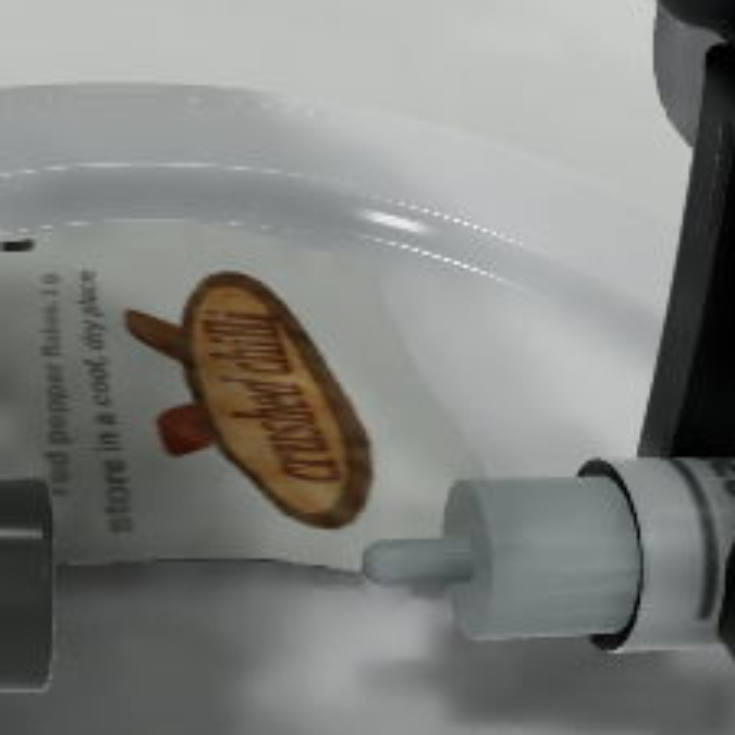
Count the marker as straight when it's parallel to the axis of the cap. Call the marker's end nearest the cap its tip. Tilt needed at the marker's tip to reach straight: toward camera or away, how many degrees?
Toward, 4°
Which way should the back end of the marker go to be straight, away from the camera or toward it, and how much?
Away from the camera, 4 degrees.
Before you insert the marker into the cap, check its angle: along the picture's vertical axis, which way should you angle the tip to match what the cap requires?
Up
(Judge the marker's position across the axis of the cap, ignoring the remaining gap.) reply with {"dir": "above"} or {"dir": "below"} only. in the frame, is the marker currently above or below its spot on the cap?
{"dir": "above"}
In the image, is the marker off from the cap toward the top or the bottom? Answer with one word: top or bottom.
top
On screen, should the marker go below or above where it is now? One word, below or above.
below
